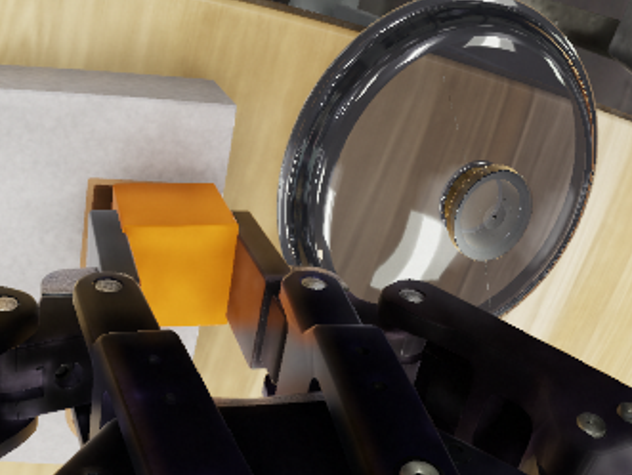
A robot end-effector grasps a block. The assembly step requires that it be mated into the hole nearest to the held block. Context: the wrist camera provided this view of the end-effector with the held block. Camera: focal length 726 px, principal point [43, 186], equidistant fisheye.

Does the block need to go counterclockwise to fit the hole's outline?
No

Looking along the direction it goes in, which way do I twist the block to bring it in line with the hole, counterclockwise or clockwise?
Twist it 4° clockwise.

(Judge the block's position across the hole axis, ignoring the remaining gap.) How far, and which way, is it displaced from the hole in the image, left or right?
5.4 mm right
